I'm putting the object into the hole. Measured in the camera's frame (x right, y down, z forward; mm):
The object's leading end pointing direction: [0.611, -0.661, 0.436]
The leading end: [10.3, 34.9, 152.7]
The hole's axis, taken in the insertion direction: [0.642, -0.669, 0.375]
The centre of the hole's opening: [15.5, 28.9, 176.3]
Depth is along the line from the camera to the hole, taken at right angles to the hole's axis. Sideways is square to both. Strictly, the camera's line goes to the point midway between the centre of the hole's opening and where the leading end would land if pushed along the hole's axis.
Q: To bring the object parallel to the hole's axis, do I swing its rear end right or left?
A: left
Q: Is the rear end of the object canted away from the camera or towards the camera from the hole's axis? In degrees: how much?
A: towards, 3.6°
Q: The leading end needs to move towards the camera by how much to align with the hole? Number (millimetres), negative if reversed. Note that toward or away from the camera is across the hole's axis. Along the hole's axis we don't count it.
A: -18.4
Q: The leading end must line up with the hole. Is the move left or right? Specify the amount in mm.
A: left, 4.1 mm
